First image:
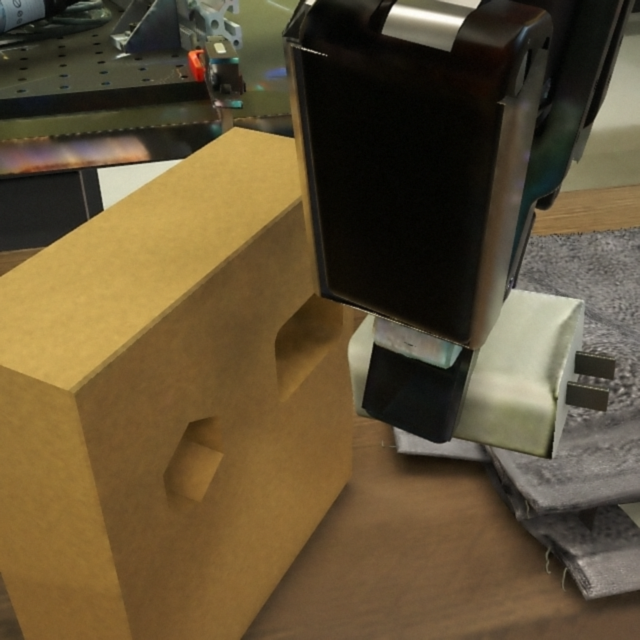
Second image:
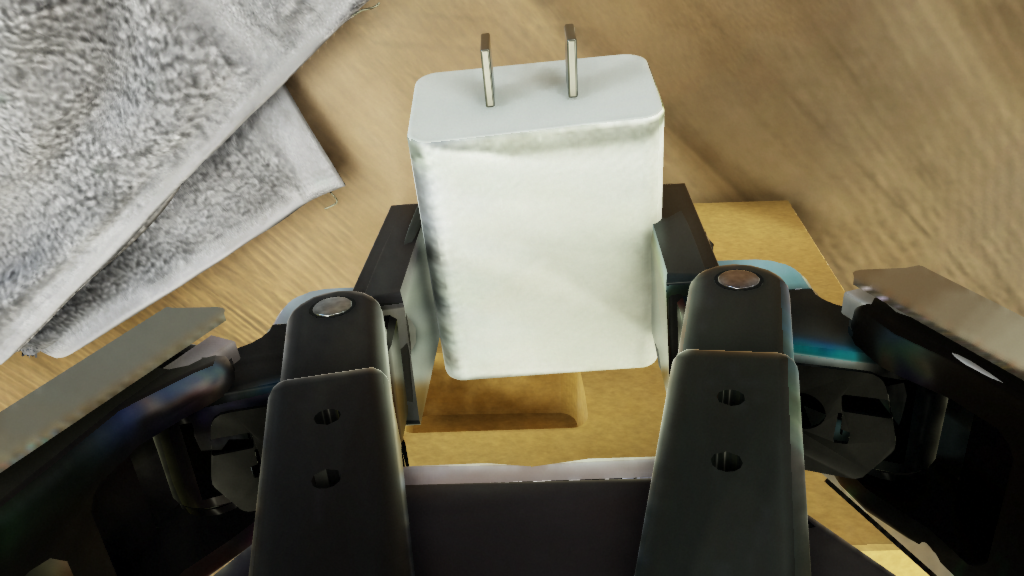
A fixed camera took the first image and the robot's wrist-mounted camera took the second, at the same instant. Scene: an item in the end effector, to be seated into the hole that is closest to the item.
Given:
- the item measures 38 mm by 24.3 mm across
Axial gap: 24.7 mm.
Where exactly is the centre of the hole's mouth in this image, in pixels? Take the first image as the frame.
(311, 334)
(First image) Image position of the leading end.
(374, 342)
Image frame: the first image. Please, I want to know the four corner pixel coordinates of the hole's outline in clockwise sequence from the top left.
(343, 263), (342, 335), (278, 411), (274, 334)
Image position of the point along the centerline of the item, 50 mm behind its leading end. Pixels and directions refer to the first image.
(577, 378)
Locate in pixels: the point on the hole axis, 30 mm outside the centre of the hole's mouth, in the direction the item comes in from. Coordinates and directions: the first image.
(409, 364)
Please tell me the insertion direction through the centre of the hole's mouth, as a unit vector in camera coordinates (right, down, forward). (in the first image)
[-0.88, -0.26, 0.39]
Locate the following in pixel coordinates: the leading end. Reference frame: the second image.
(548, 333)
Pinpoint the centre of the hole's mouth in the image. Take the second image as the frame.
(492, 388)
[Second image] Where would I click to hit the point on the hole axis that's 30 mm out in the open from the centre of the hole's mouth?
(486, 272)
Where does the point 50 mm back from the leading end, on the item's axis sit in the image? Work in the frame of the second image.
(528, 83)
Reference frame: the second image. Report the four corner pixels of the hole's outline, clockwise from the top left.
(406, 353), (579, 348), (589, 427), (395, 433)
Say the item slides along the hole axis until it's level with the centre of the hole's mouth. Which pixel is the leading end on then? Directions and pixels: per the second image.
(549, 430)
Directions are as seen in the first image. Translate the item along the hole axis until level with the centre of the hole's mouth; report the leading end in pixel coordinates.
(289, 317)
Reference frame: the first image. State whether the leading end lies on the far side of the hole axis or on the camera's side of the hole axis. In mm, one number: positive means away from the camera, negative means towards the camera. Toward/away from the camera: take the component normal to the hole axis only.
-17.5
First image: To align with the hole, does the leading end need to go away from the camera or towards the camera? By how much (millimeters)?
away, 17.5 mm
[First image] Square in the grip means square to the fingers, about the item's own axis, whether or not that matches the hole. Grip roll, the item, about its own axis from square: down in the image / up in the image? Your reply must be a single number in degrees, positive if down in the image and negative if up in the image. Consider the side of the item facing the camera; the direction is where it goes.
2
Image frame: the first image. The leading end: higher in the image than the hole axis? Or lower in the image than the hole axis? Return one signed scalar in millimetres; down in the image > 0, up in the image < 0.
-3.0
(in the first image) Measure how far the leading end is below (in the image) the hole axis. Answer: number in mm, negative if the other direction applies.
-3.0
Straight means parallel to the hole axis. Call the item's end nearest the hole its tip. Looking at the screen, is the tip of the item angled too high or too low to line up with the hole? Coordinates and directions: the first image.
Too low
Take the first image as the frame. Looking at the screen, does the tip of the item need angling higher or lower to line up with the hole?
Higher
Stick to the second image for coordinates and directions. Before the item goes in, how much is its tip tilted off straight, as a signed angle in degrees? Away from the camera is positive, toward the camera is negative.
+5°
